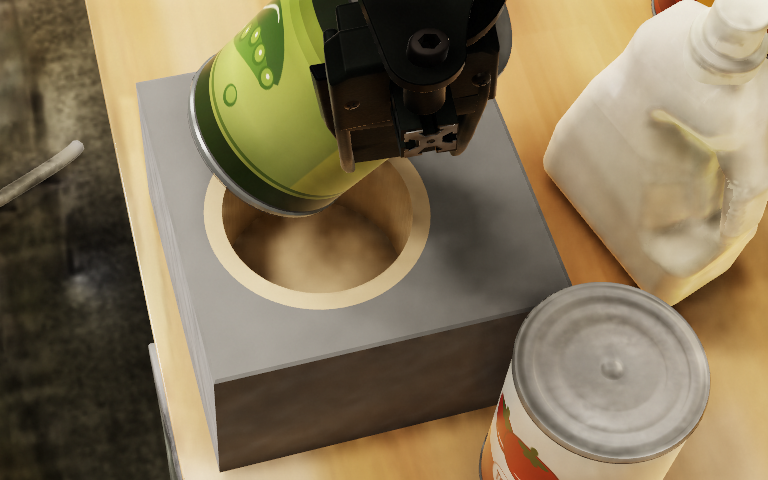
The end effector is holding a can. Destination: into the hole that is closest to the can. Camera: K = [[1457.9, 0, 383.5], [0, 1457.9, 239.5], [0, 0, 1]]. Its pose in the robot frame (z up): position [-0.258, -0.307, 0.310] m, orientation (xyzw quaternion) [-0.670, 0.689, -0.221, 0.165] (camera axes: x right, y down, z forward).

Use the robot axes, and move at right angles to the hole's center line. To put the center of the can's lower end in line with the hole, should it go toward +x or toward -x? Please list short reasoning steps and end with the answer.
Move to the right ≈ 12.1 mm, along [-0.04, -1.00, 0.00]
Move away from the viewer ≈ -10.0 mm, along [1.00, -0.04, 0.00]
x: 12.1 × -0.04 + -10.0 × 1.0 = -10.5 mm
Answer: -x

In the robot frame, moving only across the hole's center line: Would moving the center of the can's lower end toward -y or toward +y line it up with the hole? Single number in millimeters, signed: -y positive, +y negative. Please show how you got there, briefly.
Move to the right ≈ 12.1 mm, along [-0.04, -1.00, 0.00]
Move away from the viewer ≈ -10.0 mm, along [1.00, -0.04, 0.00]
y: 12.1 × -1.0 + -10.0 × -0.04 = -11.7 mm
Answer: +11.7

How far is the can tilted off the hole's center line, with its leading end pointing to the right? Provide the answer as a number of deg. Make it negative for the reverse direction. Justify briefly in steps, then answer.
Leading end at (268, 134)
10 mm back along its center line: (292, 113)
If it were straight, that would be at (268, 107)
The difference has a component of 24.1 px to the right
At about 4.45 px/mm, that's 24.1 / 4.45 = 5.4 mm
Its top leans asin(5.4 / 10) = 33° that way, so its leading end points to the left
Answer: -33

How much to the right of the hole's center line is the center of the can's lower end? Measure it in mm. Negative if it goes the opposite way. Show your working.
Leading end at (268, 134), hole at (317, 210)
Gap along the axis ≈ 16.3 mm
Pushed straight in, it lands at (268, 173)
Its miss has a component of 50.8 px to the left
Scale that way ≈ 4.2 px/mm
Offset = 50.8 / 4.2 = 12.1 mm
Answer: -12.1

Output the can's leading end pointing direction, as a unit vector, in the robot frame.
[0.03, 0.54, -0.84]

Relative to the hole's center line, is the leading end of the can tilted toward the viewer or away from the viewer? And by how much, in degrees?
0°

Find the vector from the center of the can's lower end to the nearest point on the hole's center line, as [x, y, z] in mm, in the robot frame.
[-10.4, -11.7, 0.0]

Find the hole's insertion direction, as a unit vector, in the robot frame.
[0.00, 0.00, -1.00]

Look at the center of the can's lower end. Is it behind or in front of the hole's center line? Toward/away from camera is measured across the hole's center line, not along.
Behind

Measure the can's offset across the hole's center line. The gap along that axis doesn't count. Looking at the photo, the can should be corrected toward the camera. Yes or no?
Yes

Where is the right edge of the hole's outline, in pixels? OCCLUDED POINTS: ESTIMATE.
(412, 213)

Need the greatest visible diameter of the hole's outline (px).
191 px

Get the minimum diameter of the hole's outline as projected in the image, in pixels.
159 px

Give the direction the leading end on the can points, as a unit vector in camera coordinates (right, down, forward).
[-0.60, 0.42, 0.68]

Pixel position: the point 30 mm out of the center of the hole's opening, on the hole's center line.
(322, 136)

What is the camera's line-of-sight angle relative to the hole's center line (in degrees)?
33°

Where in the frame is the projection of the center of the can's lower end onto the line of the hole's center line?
(319, 171)

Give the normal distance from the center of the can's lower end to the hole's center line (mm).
15.7 mm
